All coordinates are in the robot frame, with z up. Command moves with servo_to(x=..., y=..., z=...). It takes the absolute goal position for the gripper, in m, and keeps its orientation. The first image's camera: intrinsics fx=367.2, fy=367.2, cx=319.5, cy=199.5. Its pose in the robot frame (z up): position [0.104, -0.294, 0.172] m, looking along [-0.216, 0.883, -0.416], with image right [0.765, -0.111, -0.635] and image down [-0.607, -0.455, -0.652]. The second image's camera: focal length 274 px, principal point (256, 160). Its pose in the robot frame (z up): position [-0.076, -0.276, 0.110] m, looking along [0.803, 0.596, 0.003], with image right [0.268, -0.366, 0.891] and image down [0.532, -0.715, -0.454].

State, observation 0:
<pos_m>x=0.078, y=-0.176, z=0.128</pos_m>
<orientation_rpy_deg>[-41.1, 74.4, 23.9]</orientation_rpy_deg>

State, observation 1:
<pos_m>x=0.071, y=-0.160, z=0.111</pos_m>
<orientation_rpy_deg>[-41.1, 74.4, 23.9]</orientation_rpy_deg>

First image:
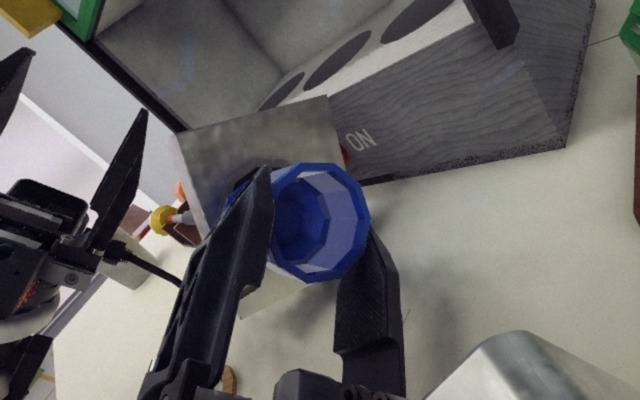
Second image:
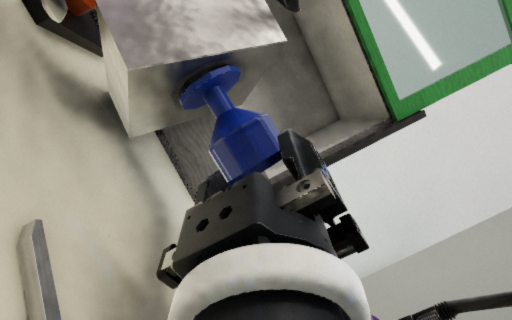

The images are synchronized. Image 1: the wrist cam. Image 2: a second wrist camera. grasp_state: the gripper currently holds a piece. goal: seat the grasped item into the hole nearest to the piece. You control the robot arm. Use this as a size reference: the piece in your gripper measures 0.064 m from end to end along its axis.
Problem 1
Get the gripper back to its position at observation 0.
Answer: servo_to(x=0.078, y=-0.176, z=0.128)
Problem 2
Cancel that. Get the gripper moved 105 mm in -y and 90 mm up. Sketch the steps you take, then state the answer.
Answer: Now at x=0.071, y=-0.160, z=0.111
Move by x=0.000, y=-0.105, z=0.090
x: 0.071 + 0.000 = 0.071
y: -0.160 - 0.105 = -0.265
z: 0.111 + 0.090 = 0.201
Answer: servo_to(x=0.071, y=-0.265, z=0.201)
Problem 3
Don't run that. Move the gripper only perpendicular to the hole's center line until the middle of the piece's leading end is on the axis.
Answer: servo_to(x=0.079, y=-0.156, z=0.111)
